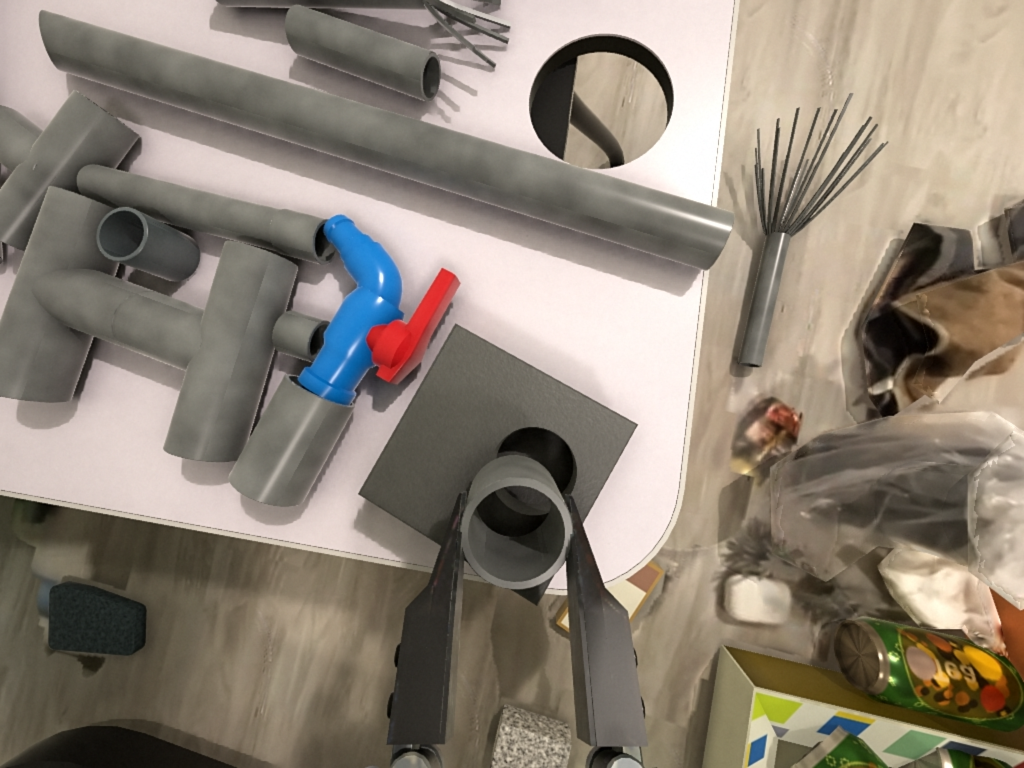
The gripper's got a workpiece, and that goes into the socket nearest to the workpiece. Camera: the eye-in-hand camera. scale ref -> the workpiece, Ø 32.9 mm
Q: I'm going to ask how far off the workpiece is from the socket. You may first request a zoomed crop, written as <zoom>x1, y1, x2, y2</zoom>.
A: <zoom>400, 390, 630, 620</zoom>
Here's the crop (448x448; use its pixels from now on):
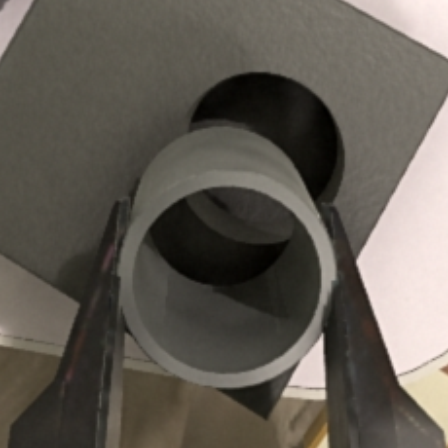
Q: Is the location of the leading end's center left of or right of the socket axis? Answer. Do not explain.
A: left
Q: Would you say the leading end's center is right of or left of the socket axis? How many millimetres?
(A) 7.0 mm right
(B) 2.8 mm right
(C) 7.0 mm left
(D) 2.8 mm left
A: C
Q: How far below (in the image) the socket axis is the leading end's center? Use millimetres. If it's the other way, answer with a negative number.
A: 9.7
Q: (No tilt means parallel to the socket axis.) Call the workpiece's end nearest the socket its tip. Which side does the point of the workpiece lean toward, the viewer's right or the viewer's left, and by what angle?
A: The viewer's left, 6°
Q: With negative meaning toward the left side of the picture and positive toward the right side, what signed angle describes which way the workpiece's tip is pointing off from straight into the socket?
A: -6°
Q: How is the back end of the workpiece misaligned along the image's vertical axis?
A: Tilted down
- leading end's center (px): (221, 212)
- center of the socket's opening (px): (259, 157)
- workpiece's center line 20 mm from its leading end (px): (224, 249)
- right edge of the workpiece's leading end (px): (307, 211)
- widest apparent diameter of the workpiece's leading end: 174 px
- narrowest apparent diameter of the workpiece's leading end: 171 px
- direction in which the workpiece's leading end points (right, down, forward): [-0.02, -0.02, 1.00]
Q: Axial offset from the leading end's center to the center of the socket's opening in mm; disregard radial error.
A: Hard to tell when looking along the axis: probably 0 to 15 mm. A look from the side would settle it.
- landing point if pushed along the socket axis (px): (223, 206)
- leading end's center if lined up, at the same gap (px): (258, 161)
